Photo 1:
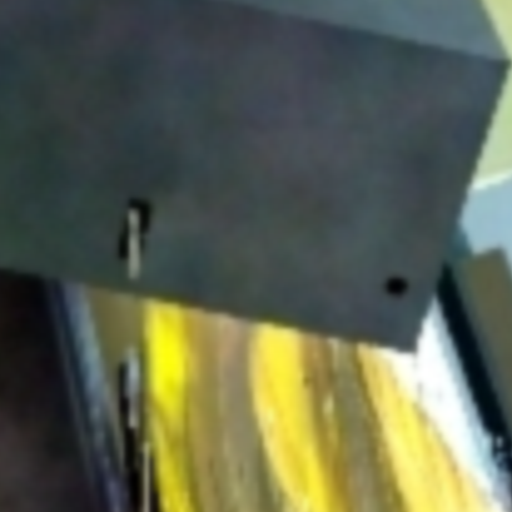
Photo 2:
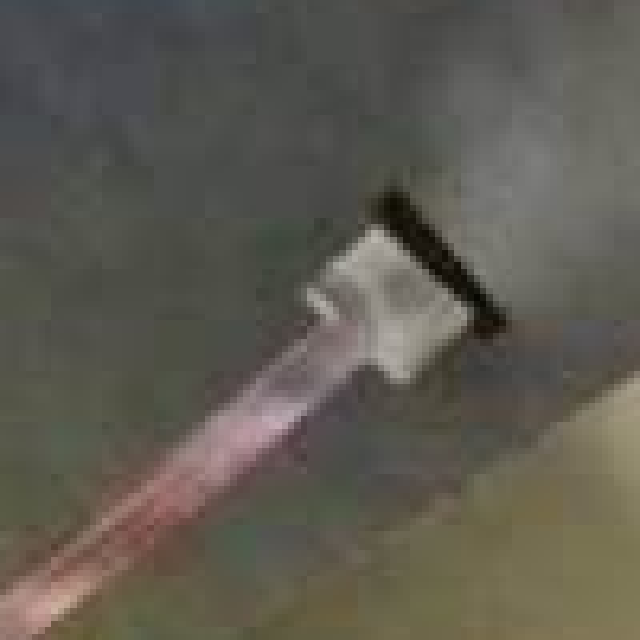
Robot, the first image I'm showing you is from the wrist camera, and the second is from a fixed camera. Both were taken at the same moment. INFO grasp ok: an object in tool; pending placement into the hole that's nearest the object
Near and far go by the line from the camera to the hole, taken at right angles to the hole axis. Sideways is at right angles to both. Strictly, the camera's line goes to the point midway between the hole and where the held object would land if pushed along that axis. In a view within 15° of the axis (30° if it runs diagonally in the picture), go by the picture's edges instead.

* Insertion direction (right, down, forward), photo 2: [0.49, -0.53, 0.69]
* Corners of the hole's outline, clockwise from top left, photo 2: (372, 211), (398, 189), (510, 321), (483, 341)
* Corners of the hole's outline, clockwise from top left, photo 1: (130, 200), (152, 205), (139, 260), (118, 255)
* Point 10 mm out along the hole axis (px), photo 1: (129, 266)
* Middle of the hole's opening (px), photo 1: (135, 230)
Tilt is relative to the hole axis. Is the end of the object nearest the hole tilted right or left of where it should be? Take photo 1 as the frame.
left
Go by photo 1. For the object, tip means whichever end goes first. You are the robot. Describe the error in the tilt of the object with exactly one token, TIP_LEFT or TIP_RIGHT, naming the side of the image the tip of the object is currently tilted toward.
TIP_LEFT
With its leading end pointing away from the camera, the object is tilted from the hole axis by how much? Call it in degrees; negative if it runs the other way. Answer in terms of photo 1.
1
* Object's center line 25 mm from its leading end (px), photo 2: (116, 535)
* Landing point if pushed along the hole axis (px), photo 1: (134, 229)
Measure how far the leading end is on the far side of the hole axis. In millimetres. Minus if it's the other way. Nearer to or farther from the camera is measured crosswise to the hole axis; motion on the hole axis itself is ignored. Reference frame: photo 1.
0
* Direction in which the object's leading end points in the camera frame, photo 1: [-0.01, -0.38, 0.92]
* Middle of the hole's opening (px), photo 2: (441, 265)
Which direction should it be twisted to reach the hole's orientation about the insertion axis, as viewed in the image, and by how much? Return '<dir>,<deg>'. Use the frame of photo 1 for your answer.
clockwise,12
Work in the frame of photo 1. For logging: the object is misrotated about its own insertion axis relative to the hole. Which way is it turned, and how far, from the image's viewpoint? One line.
counterclockwise 12 degrees
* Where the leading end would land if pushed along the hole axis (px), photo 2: (436, 263)
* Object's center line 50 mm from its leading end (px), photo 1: (138, 457)
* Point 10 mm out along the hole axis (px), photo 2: (322, 371)
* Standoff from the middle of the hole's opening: 1 mm
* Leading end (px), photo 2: (423, 274)
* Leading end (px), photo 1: (133, 232)
